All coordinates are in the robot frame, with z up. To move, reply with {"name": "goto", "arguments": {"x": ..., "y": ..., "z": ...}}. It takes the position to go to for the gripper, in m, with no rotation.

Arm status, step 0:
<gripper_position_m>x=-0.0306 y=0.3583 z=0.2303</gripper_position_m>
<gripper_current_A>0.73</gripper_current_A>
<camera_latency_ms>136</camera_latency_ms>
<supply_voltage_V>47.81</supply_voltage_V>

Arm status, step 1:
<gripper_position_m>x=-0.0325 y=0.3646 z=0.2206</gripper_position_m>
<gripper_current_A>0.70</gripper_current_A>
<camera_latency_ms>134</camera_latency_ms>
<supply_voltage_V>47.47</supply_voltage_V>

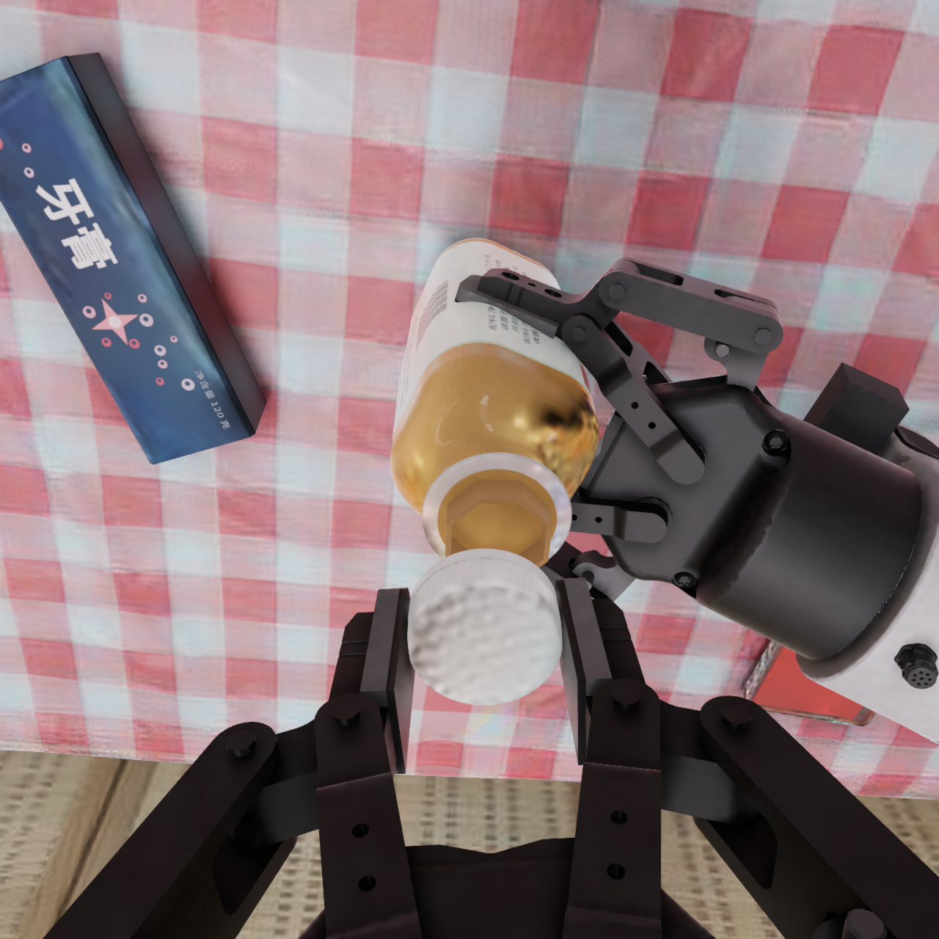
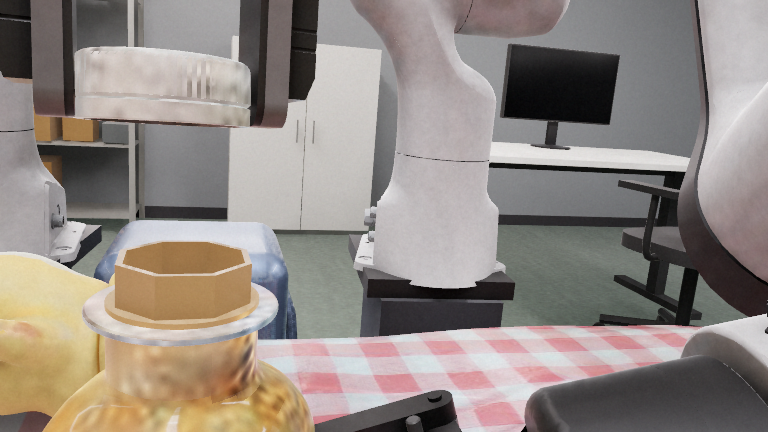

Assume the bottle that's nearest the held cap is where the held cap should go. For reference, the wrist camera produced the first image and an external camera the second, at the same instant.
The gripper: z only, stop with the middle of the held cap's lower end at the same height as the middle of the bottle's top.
{"name": "goto", "arguments": {"x": -0.0325, "y": 0.3646, "z": 0.1913}}
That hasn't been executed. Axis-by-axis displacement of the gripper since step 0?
x=-0.0019 y=0.0063 z=-0.0097
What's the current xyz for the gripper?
x=-0.0325 y=0.3646 z=0.2206
